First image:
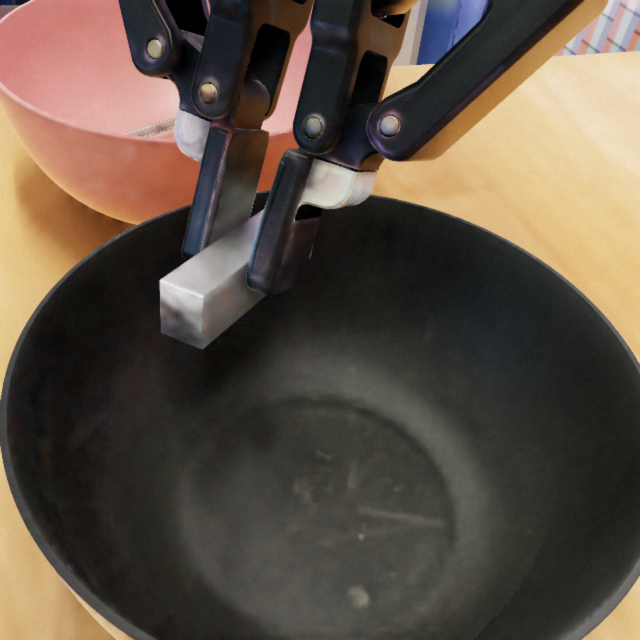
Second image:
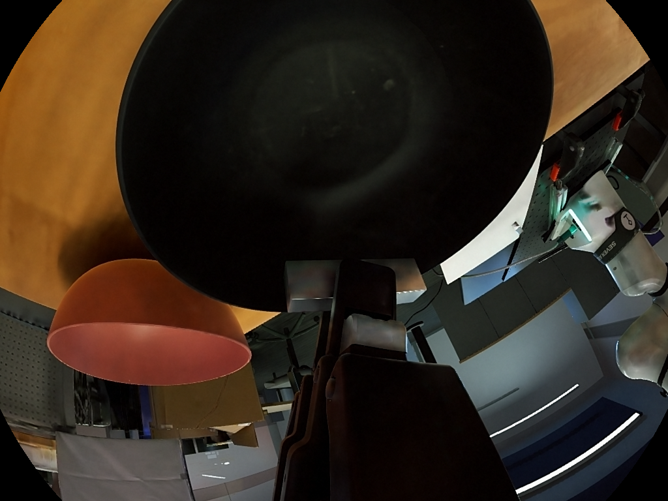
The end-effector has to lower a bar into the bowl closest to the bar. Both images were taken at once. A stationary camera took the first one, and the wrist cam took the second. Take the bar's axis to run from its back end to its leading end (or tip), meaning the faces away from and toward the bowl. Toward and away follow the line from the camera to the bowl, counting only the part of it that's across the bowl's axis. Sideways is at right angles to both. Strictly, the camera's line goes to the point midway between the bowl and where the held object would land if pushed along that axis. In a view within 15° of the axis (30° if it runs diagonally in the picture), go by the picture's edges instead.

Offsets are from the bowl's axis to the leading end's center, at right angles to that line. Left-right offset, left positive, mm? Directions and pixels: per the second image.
27 mm

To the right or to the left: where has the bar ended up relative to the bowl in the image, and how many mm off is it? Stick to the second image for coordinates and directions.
To the left, 27 mm

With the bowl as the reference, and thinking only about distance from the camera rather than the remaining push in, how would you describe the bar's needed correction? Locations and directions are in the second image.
Closer to the camera

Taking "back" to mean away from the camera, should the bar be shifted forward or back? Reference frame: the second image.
forward

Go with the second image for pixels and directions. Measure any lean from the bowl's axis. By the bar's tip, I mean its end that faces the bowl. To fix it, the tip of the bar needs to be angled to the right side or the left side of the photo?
It needs to be angled to the left side.
